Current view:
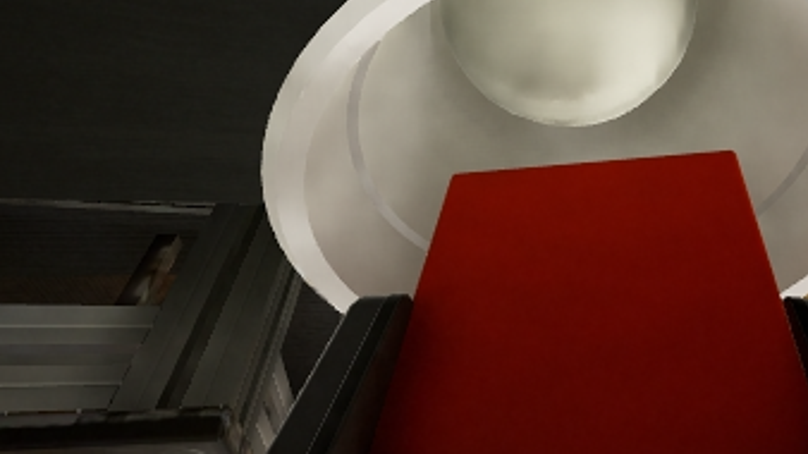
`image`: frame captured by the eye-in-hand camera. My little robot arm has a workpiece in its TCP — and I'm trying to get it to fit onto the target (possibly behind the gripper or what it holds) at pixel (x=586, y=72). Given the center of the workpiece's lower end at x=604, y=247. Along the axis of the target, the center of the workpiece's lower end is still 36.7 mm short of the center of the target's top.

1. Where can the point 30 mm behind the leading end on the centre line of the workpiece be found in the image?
x=607, y=436
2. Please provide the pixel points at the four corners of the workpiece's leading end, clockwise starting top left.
x=450, y=171, x=735, y=146, x=726, y=308, x=512, y=319
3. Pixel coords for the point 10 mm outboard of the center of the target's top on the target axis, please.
x=593, y=100
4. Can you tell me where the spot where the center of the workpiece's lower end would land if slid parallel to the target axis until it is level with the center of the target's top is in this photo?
x=578, y=116
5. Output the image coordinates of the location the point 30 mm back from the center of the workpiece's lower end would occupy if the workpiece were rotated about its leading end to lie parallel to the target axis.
x=643, y=435
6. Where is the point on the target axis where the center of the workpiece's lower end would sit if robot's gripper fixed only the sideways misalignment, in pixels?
x=617, y=201
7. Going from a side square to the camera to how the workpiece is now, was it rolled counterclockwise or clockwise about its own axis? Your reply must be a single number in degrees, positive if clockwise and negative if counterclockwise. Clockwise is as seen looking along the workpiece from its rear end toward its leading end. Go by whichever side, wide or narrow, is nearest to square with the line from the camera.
-6.1
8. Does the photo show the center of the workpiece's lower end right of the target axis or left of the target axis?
left
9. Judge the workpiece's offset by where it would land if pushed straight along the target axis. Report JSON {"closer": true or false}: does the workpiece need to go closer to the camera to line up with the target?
{"closer": true}
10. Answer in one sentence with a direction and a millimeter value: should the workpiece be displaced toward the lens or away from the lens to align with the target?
It should be displaced 11.9 mm toward the lens.
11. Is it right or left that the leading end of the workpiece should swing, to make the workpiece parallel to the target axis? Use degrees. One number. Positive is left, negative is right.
8.8
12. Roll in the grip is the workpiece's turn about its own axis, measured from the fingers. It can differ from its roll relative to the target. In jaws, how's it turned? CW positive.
-6.3°
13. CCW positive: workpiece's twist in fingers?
+6.3°
